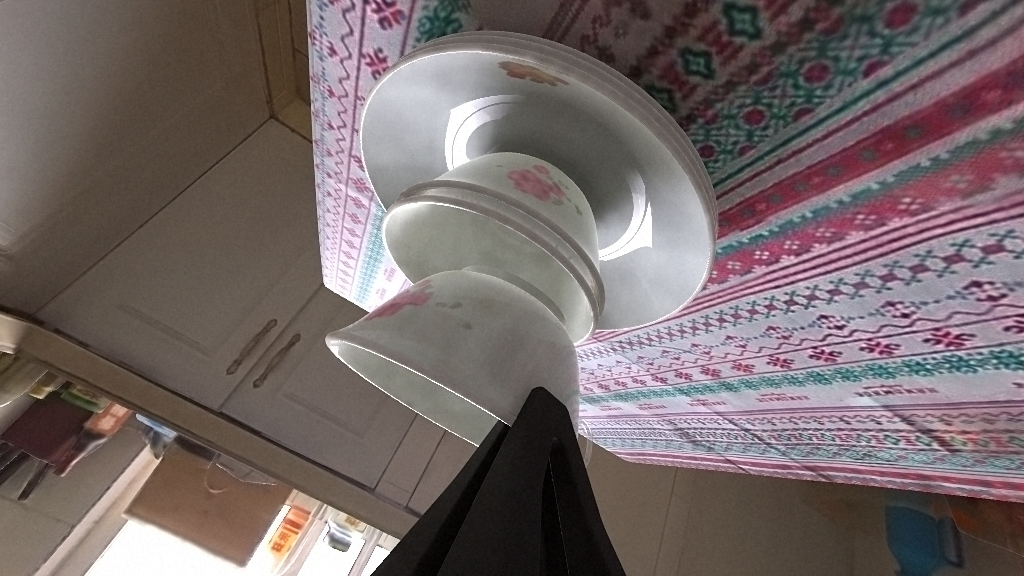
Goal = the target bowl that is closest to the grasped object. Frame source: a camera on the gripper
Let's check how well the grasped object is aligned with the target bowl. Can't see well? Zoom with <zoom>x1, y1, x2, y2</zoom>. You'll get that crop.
<zoom>320, 0, 880, 560</zoom>
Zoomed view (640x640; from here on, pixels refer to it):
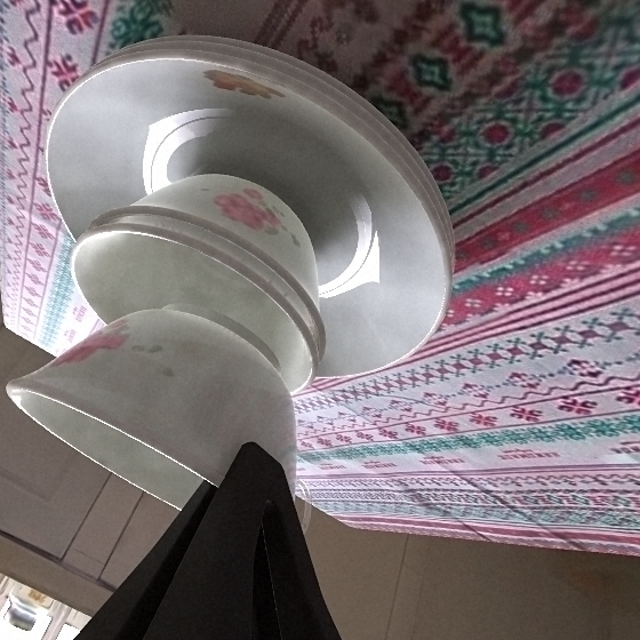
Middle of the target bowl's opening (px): (187, 328)
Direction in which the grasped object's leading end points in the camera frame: [0.44, -0.78, 0.45]

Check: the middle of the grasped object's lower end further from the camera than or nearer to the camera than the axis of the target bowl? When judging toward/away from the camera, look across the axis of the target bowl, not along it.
Nearer
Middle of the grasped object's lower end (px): (217, 348)
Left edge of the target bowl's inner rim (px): (74, 269)

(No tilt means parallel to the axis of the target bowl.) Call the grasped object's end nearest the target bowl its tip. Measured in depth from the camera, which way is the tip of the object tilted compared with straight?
Toward the camera

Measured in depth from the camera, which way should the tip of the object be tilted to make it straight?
Away from the camera
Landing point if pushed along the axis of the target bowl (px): (221, 339)
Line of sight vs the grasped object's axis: 66°
